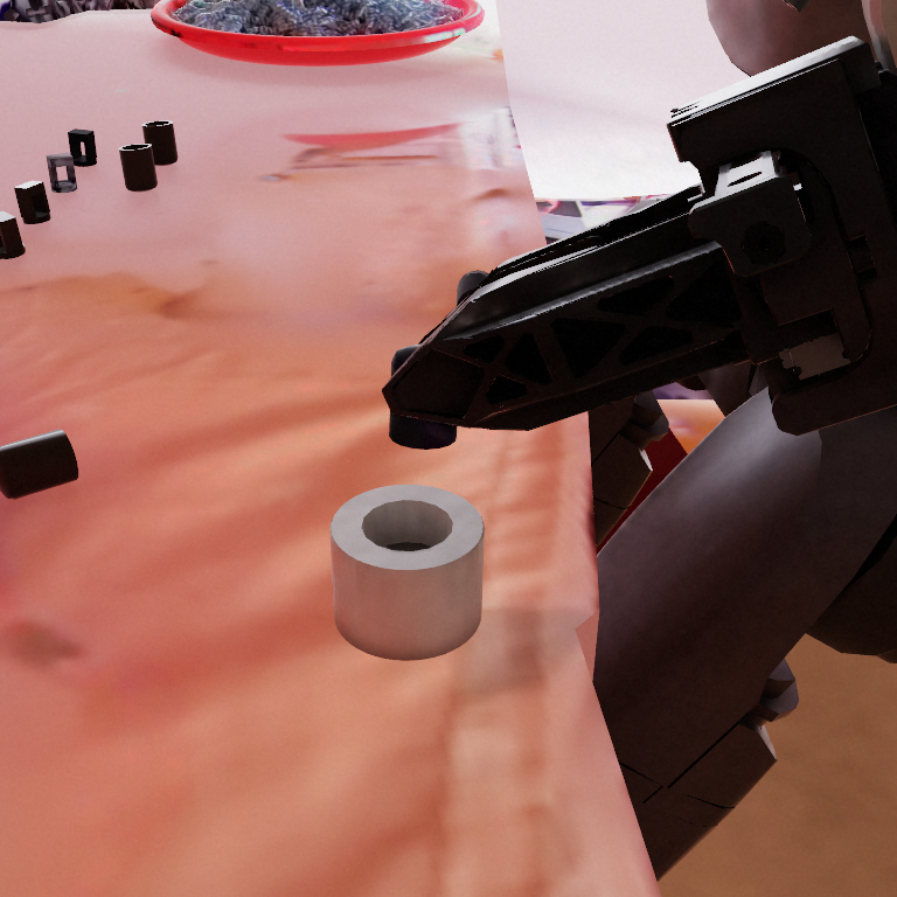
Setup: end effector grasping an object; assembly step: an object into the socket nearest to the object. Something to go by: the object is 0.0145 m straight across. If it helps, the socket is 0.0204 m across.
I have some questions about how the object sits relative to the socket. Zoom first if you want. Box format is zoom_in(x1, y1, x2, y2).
zoom_in(290, 350, 540, 600)
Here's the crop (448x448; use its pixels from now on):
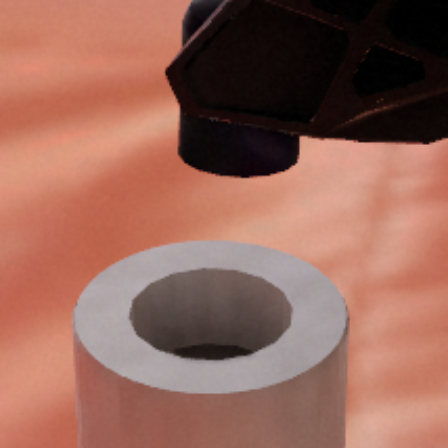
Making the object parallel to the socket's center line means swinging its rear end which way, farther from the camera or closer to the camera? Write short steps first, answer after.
Leading end at (238, 153)
10 mm back along its center line: (242, 76)
If it were straight, that would be at (238, 80)
The difference has a component of 4.8 px farther from the camera
At about 3.92 px/mm, that's 4.8 / 3.92 = 1.2 mm
Its rear end leans asin(1.2 / 10) = 7° that way, so its leading end points closer to the camera
Answer: closer
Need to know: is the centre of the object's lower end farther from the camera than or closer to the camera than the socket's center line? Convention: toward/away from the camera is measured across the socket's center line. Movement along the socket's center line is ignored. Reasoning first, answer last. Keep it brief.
Leading end at (238, 153), socket at (210, 312)
Gap along the axis ≈ 22.5 mm
Pushed straight in, it lands at (238, 307)
Its miss has a component of 4.9 px farther from the camera
Scale that way ≈ 4.44 px/mm
Offset = 4.9 / 4.44 = 1.1 mm
Answer: farther
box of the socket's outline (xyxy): [129, 268, 292, 359]
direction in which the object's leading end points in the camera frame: [-0.05, 0.92, 0.40]
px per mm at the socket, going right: 7.9
